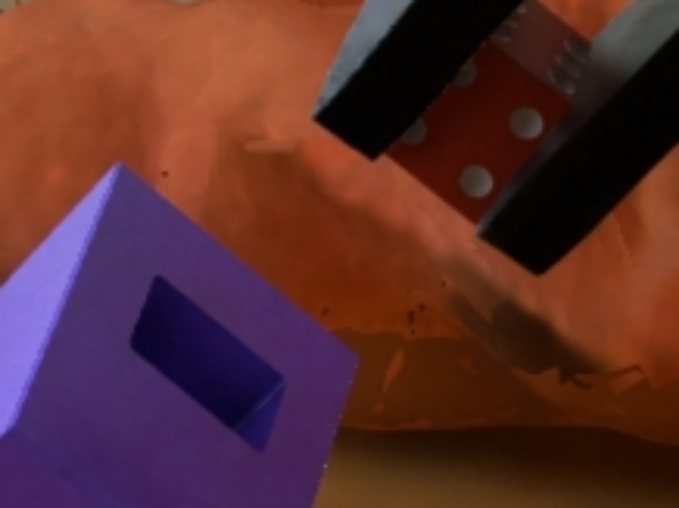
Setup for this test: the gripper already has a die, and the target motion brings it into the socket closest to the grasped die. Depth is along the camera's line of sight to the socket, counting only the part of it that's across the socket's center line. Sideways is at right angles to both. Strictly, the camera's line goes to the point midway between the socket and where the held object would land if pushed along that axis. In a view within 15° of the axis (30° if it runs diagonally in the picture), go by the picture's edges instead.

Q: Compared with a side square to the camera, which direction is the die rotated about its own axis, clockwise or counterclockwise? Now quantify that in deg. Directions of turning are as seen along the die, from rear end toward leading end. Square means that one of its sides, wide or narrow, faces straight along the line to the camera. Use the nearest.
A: counterclockwise, 5°
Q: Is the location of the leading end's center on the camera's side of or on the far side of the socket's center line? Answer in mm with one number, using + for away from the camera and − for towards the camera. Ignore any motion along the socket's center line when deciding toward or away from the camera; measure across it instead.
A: 5
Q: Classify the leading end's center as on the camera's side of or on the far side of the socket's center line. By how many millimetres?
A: far side, 5 mm
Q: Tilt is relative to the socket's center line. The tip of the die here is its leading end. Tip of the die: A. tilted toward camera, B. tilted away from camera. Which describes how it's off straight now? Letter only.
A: B
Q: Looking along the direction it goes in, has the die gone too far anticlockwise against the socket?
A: No
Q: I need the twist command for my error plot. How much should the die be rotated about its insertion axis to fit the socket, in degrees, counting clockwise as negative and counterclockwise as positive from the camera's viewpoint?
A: 5°
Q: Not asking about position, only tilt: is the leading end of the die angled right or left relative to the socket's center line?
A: right
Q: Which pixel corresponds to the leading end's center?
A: (438, 156)
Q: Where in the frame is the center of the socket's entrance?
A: (208, 362)
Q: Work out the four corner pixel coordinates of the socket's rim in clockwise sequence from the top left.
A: (156, 271), (287, 379), (262, 455), (127, 345)
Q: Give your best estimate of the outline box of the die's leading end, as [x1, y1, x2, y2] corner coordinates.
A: [354, 74, 520, 239]
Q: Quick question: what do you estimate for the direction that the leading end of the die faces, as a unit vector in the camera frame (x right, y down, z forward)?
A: [-0.55, 0.68, 0.48]
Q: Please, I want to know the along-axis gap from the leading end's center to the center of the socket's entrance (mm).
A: 27 mm
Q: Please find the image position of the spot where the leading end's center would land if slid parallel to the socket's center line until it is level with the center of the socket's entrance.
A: (242, 359)
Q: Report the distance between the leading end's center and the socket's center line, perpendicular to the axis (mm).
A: 6 mm
